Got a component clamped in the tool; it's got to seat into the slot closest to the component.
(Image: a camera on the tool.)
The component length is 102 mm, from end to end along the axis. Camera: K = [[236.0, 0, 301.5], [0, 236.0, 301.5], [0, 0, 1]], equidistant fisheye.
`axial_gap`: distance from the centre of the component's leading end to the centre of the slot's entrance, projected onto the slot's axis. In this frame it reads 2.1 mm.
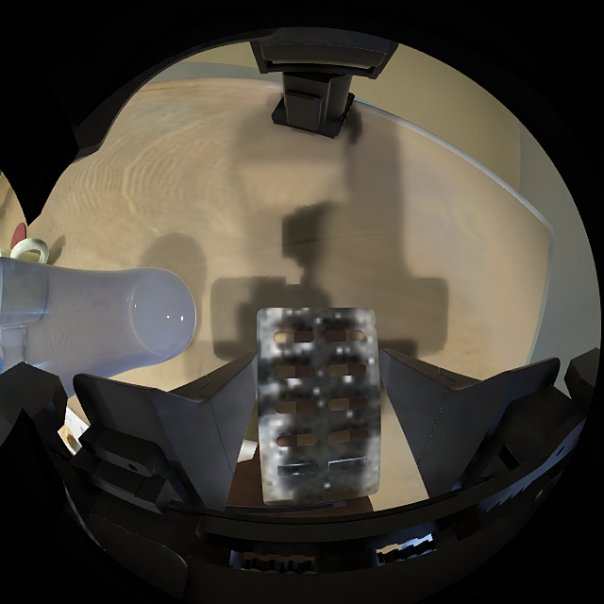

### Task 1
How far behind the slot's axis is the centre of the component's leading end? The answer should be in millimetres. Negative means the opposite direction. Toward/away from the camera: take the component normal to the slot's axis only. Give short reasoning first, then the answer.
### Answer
Leading end at (323, 502), slot at (274, 511)
Gap along the axis ≈ 2.1 mm
Pushed straight in, it lands at (323, 504)
Its miss has a component of 3.7 px away from the viewer
Scale that way ≈ 1.39 px/mm
Offset = 3.7 / 1.39 = 2.7 mm
=> 2.7
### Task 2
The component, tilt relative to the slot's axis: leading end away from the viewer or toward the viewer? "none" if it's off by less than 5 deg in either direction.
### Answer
Toward
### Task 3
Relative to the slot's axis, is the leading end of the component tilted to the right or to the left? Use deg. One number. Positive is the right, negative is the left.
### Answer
-1
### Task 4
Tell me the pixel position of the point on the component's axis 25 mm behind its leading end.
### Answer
(322, 462)
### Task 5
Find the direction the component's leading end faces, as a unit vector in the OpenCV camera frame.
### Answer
[0.03, 0.96, -0.27]
